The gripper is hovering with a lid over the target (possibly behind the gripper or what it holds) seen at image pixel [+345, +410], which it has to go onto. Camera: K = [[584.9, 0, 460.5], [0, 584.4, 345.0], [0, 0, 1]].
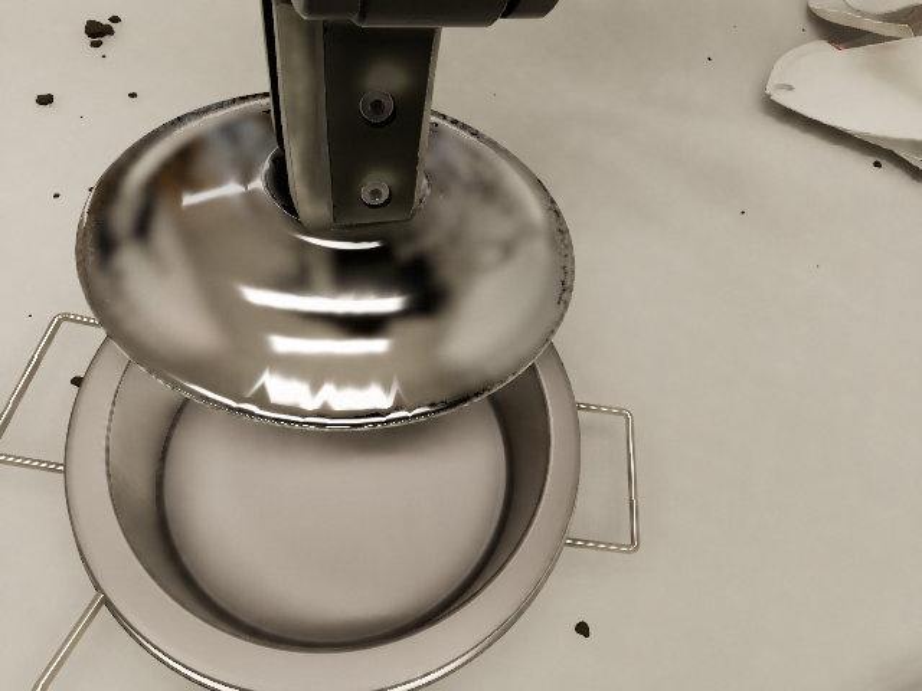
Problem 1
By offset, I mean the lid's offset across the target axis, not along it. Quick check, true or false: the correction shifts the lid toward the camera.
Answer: True

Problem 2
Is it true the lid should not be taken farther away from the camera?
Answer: Yes

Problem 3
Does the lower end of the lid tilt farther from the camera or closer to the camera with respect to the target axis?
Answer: closer

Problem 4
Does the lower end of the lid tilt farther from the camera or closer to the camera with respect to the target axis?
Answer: closer

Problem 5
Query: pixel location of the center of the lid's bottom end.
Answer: (346, 222)

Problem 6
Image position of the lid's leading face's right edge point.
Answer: (569, 235)

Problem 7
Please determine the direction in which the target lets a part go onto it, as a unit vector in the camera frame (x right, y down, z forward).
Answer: [-0.18, 0.48, 0.86]

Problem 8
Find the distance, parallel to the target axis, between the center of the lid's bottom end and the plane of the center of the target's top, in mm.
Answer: 15.0 mm

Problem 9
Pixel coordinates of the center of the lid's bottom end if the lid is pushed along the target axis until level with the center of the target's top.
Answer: (345, 266)

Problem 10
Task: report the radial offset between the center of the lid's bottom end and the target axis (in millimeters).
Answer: 35.3
